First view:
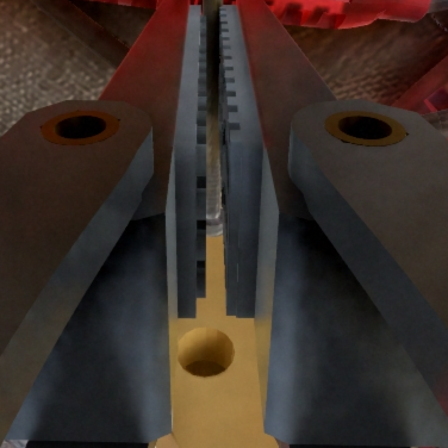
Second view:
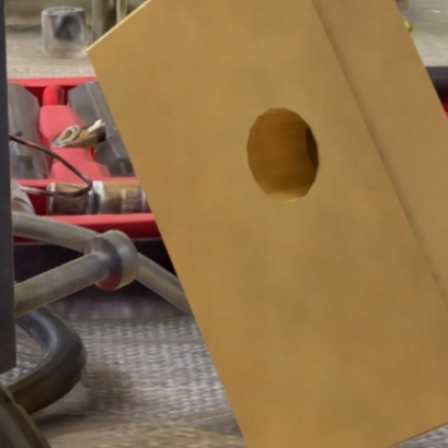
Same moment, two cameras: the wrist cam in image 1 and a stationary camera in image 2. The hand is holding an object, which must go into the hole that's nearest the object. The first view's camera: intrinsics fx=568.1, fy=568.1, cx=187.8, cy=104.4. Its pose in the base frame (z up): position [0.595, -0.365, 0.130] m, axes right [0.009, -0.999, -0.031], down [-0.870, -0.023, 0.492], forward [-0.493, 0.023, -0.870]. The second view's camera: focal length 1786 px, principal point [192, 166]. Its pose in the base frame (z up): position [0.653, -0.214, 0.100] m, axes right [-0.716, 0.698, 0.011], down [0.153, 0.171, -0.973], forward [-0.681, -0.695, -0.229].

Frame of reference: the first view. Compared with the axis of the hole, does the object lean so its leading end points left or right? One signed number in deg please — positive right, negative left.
1.4

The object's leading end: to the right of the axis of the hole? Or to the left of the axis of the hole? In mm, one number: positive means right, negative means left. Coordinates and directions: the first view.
0.3

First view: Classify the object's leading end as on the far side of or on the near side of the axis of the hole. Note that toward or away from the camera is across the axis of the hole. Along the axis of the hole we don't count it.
far side

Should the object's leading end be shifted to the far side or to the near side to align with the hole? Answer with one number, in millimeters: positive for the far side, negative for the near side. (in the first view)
-8.4

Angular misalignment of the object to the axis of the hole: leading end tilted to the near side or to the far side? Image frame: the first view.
near side

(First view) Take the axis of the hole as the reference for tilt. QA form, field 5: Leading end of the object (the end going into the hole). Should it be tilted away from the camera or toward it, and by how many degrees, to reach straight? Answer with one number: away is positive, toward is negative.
7.2°

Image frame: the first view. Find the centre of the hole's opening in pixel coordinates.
[205, 351]

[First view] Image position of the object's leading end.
[211, 230]

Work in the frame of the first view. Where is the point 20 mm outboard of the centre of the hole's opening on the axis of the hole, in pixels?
[207, 286]

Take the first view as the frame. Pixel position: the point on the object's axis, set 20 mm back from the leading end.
[212, 144]

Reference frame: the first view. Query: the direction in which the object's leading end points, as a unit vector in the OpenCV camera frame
[0.01, 0.93, 0.38]

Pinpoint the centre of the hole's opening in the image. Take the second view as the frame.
[282, 154]

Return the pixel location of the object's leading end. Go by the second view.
[124, 254]

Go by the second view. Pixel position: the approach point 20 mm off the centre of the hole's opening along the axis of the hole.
[170, 178]

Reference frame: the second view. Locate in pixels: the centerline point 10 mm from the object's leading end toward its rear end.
[63, 280]

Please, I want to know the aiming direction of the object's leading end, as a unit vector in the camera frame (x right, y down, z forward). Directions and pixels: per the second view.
[0.70, -0.28, 0.66]

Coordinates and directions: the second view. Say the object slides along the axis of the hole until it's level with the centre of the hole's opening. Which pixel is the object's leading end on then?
[277, 215]

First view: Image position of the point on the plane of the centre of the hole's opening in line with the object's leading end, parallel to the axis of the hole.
[207, 319]

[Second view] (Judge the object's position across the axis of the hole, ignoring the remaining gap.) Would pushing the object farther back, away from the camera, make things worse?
Yes
